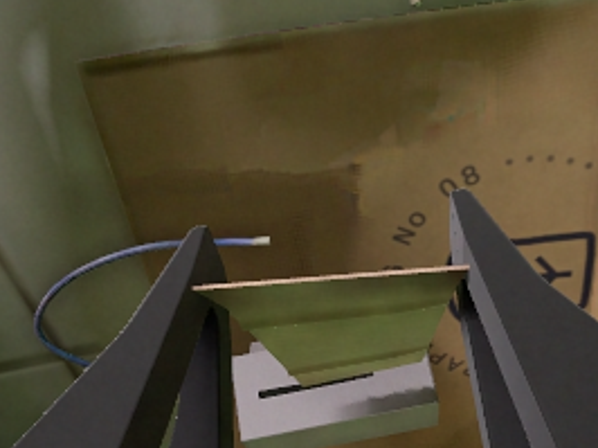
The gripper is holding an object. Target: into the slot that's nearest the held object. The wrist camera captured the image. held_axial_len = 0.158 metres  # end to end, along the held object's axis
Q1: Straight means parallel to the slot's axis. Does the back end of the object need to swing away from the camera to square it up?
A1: Yes
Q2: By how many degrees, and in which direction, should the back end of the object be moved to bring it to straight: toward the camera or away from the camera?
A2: 15°, away from the camera
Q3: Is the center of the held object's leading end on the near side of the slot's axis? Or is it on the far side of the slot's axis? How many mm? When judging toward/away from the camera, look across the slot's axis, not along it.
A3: 10.4 mm to the near side
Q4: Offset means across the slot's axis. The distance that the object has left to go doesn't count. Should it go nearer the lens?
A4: No
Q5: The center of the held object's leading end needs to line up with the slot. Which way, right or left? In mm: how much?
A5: 18.2 mm left
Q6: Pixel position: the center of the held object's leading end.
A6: [361, 373]
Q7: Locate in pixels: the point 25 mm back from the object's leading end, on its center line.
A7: [359, 365]
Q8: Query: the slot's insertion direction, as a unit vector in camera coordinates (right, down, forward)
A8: [0.16, 0.35, 0.92]
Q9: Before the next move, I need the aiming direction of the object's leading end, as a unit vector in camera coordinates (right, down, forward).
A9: [0.12, 0.09, 0.99]
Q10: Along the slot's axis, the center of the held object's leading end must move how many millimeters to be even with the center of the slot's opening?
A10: 22.5 mm
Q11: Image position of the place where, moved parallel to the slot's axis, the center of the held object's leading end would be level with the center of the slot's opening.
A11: [366, 394]
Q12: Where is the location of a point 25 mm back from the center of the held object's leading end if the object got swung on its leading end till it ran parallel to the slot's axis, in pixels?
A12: [356, 346]
